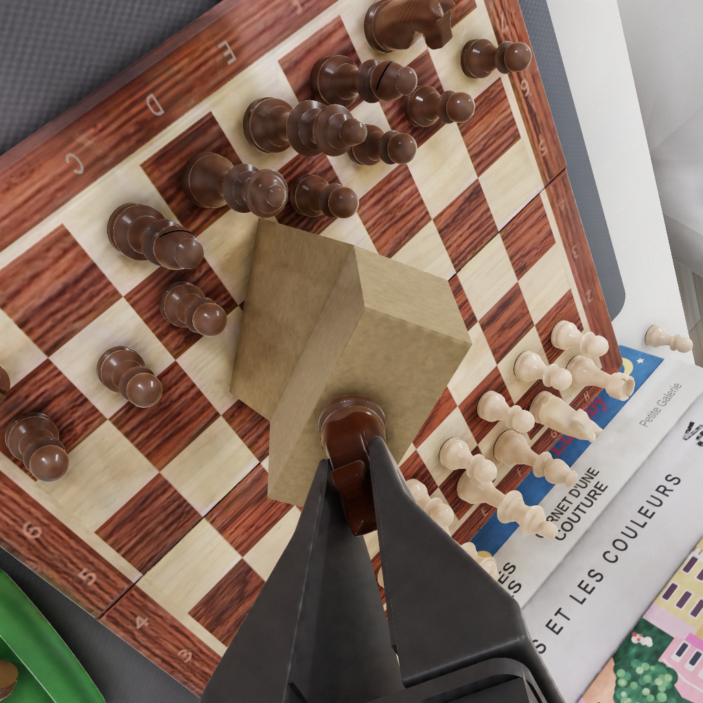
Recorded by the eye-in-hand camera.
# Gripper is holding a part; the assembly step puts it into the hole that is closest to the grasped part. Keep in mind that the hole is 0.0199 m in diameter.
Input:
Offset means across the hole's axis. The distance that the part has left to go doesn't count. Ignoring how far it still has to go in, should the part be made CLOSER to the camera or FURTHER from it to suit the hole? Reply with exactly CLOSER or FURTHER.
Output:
FURTHER
